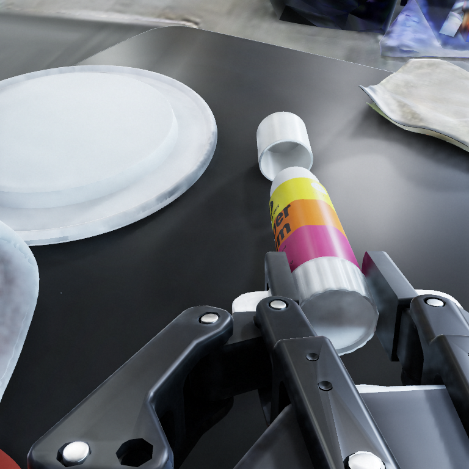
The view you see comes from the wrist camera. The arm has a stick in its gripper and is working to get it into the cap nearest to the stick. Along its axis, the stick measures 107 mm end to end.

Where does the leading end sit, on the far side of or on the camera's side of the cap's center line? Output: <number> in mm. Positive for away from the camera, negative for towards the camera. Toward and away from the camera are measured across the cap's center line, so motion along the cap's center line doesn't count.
0

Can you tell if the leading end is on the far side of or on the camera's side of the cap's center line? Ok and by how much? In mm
0 mm

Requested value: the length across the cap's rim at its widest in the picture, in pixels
51 px

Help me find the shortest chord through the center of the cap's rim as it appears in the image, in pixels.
40 px

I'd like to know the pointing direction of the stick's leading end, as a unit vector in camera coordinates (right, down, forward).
[-0.01, -0.51, 0.86]

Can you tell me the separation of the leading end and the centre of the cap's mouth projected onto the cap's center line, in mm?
23 mm

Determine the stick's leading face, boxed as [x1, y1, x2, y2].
[271, 166, 316, 207]

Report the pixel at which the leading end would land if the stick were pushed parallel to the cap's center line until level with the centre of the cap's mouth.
(289, 161)

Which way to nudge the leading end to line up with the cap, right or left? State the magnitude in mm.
Left, 2 mm

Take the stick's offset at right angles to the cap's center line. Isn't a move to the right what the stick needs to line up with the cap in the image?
No

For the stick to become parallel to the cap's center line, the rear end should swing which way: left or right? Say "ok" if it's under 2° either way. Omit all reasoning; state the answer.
Left

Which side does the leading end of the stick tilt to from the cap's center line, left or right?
Left

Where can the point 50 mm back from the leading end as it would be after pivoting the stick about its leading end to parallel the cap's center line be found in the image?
(306, 258)

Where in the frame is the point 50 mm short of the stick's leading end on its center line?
(308, 235)

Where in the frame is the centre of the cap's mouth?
(285, 162)

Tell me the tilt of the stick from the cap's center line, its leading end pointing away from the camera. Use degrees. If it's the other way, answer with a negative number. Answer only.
14.2

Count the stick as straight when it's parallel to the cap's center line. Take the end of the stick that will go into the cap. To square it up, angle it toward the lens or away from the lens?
Toward the lens

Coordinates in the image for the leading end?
(293, 187)
